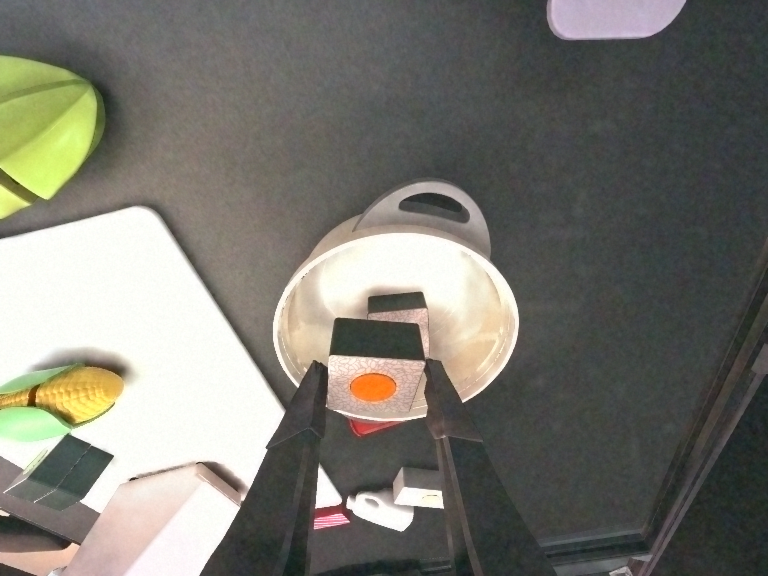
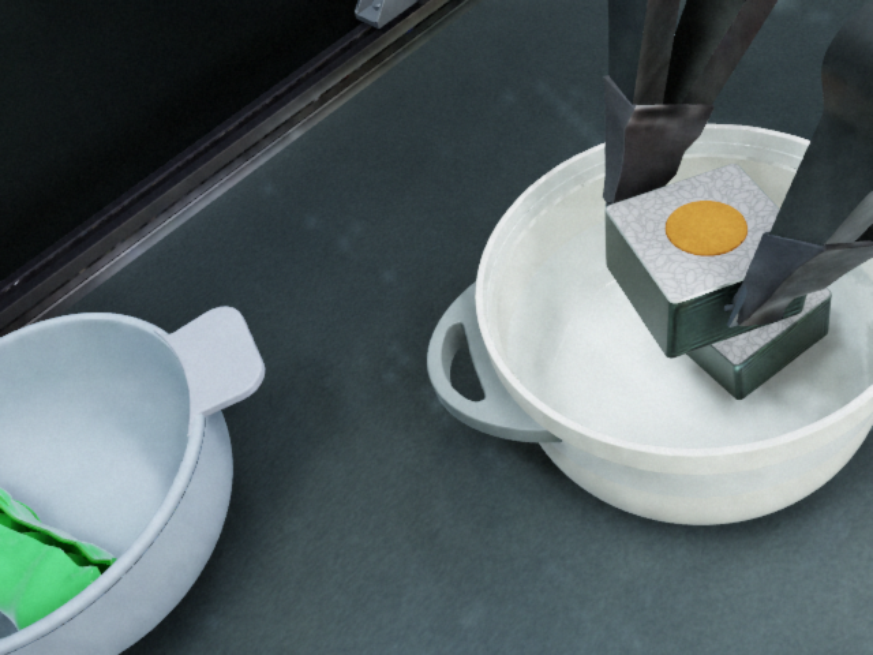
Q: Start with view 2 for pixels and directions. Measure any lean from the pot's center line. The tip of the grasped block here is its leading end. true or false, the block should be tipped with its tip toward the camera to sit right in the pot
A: false
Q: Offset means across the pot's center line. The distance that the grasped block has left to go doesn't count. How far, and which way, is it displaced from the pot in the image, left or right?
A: 4 mm right
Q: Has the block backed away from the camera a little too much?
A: No
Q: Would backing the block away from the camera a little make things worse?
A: No
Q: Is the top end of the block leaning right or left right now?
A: Right
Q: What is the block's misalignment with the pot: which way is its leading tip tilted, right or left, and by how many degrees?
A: Left, 5 degrees
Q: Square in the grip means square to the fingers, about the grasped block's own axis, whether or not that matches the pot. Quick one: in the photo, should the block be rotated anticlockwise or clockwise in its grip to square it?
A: It should be rotated anticlockwise in its grip.
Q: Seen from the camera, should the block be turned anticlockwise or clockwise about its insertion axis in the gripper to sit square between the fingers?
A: Anticlockwise
